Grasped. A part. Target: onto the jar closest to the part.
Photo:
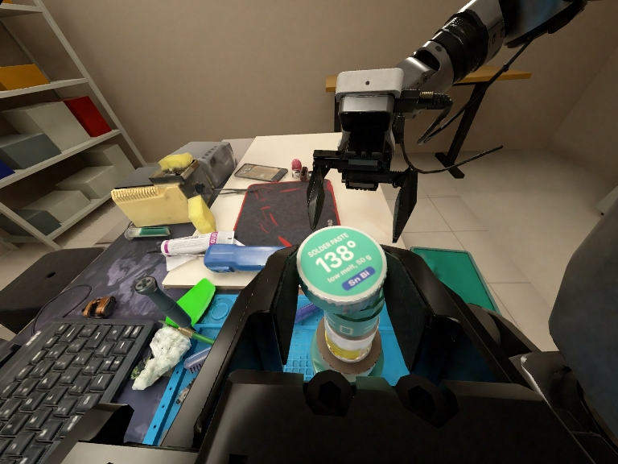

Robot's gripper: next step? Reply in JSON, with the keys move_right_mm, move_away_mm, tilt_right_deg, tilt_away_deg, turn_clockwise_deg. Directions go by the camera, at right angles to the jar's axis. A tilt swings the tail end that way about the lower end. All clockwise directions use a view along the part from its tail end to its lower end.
{"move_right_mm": 7.6, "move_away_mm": 7.0, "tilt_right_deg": -1, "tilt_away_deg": 5, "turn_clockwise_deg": 0}
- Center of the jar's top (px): (354, 282)
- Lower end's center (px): (339, 272)
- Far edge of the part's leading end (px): (343, 241)
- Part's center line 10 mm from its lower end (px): (340, 260)
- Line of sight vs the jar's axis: 33°
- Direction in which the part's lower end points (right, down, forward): [0.07, 0.66, 0.74]
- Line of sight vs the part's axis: 31°
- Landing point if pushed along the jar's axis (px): (338, 291)
